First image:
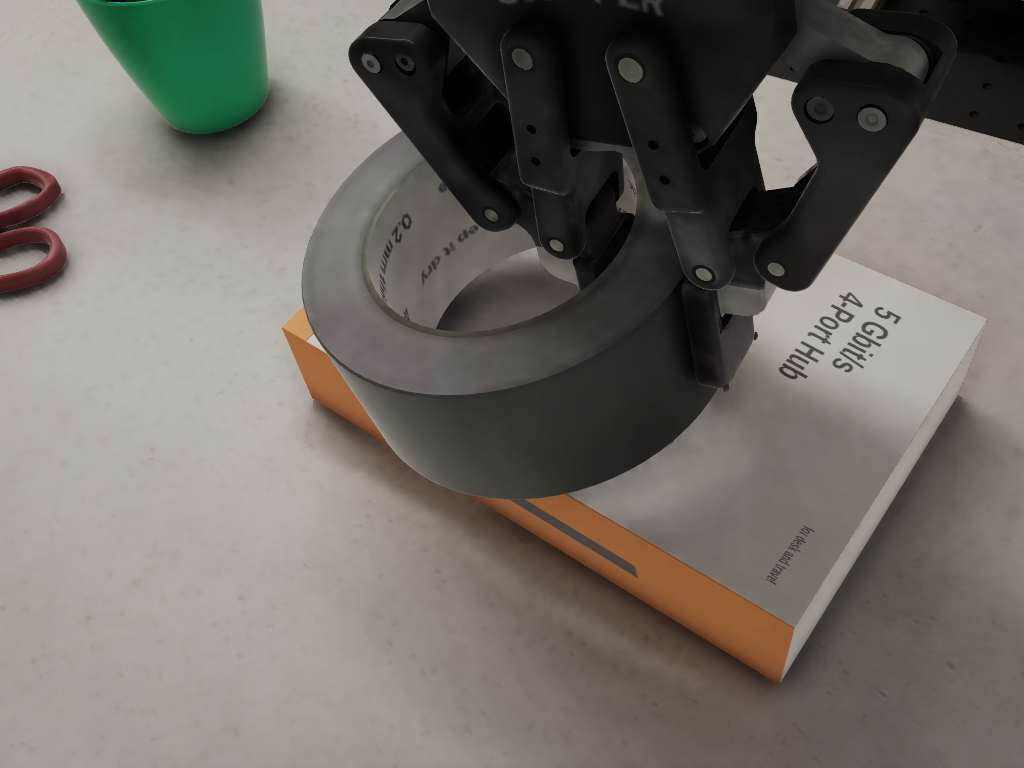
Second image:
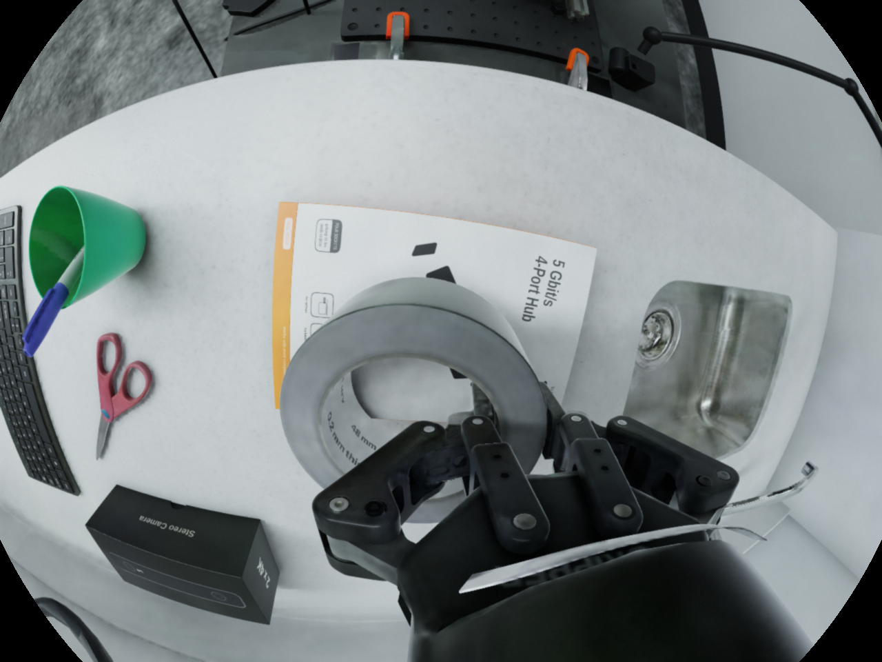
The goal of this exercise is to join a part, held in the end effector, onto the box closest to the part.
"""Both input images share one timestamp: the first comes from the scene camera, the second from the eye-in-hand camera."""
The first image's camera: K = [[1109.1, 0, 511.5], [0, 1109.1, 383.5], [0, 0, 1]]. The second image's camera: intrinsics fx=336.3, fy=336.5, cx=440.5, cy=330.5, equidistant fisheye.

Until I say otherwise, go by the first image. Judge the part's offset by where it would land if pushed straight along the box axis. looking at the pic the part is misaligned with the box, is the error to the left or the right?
to the left
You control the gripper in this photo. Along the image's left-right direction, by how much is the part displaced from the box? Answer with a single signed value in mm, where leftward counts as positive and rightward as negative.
+23.9 mm
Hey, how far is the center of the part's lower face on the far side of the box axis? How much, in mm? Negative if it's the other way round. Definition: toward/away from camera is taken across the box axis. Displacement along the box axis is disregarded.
-16.3
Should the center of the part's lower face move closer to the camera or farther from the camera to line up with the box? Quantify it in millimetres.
farther, 16.3 mm
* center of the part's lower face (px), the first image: (546, 334)
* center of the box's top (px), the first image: (621, 323)
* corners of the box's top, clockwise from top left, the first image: (279, 327), (502, 110), (990, 317), (794, 630)
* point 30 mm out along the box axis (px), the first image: (619, 261)
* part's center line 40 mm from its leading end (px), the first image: (508, 245)
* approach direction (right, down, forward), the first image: [0.10, 0.58, 0.81]
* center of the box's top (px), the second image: (436, 327)
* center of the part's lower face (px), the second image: (418, 383)
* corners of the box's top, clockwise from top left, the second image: (278, 200), (597, 247), (556, 423), (274, 409)
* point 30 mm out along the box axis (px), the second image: (445, 344)
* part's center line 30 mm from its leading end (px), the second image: (413, 414)
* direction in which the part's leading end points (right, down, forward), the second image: [0.03, -0.34, 0.94]
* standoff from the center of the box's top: 17.6 mm
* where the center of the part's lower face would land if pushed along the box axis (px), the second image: (415, 370)
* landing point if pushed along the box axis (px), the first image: (550, 368)
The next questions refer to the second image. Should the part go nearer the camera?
Yes
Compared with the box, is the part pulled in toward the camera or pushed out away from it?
Pushed out
